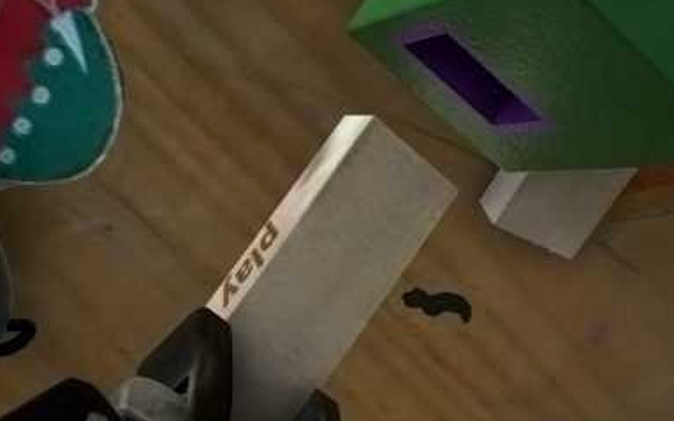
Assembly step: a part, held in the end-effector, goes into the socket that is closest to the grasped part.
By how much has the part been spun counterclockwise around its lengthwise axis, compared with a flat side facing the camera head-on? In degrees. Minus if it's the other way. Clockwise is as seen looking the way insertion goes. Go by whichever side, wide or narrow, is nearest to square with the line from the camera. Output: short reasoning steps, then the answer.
Across its leading end, its midline runs from [359, 114] to [443, 188]
Square to the camera, that would run from [351, 117] to [453, 186]
So it's rolled about 25° clockwise
Answer: -25
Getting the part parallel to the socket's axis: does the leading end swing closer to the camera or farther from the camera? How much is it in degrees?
5 deg farther
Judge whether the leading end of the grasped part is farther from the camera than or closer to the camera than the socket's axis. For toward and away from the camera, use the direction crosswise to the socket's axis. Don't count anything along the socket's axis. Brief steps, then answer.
Leading end at [401, 151], socket at [471, 82]
Gap along the axis ≈ 14.7 mm
Pushed straight in, it lands at [437, 96]
Its miss has a component of 29.5 px farther from the camera
Scale that way ≈ 2.13 px/mm
Offset = 29.5 / 2.13 = 13.8 mm
Answer: farther
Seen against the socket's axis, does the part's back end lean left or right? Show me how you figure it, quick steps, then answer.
Leading end at [401, 151]
50 mm back along its center line: [261, 347]
If it were straight, that would be at [272, 354]
The difference has a component of 13.2 px left
At about 5.1 px/mm, that's 13.2 / 5.1 = 2.6 mm
Its back end leans asin(2.6 / 50) = 3° that way, so its leading end points right
Answer: left
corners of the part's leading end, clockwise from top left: [344, 114], [374, 113], [461, 190], [426, 185]
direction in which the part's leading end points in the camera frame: [0.60, -0.79, 0.13]
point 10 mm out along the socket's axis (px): [445, 122]
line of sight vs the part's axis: 74 deg
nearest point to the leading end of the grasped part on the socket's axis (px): [433, 141]
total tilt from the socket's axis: 5 deg
